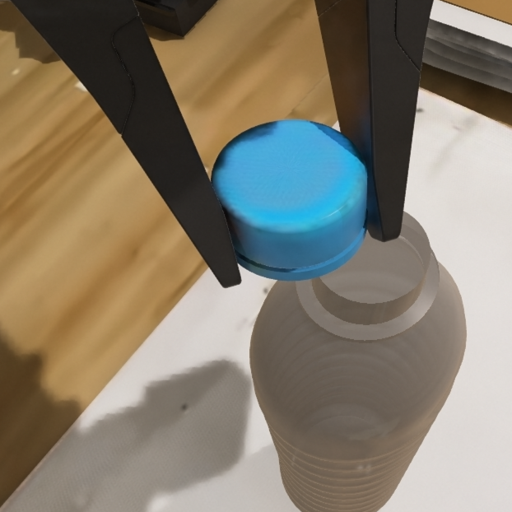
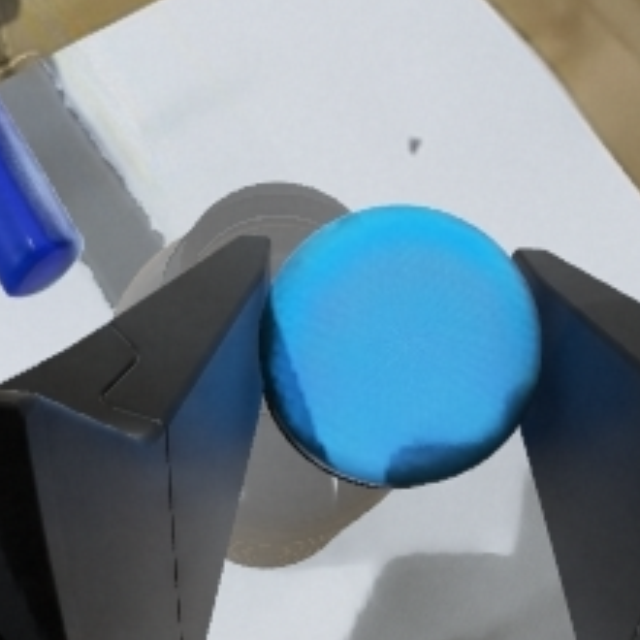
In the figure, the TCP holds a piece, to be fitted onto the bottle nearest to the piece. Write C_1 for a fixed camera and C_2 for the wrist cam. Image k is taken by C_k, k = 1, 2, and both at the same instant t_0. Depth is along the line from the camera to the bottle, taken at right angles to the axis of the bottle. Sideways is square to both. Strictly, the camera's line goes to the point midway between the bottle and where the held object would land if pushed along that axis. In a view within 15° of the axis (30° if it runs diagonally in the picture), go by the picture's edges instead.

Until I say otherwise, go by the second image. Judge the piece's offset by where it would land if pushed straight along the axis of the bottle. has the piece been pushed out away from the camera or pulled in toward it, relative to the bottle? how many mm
pulled in toward the camera, 6 mm
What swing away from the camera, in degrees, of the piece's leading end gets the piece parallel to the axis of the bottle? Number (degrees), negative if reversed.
-6
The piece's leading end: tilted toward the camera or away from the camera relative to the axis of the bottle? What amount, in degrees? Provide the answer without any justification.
Away, 6 deg
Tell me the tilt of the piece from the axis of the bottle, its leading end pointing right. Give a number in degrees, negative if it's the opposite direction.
1
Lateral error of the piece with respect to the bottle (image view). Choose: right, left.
Right
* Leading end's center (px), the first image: (294, 221)
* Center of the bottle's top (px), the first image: (371, 250)
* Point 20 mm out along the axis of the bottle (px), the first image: (372, 196)
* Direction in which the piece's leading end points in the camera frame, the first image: [-0.06, 0.60, 0.80]
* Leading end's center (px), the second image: (388, 360)
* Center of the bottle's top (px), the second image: (280, 272)
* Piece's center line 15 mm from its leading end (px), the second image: (405, 341)
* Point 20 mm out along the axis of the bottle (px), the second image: (292, 215)
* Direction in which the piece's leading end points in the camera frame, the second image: [-0.05, 0.34, 0.94]
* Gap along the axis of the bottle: 3 mm
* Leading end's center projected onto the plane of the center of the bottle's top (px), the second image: (383, 365)
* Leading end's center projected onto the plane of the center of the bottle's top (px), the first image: (295, 229)
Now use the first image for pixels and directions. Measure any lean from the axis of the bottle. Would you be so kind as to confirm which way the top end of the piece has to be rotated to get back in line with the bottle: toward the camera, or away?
Toward
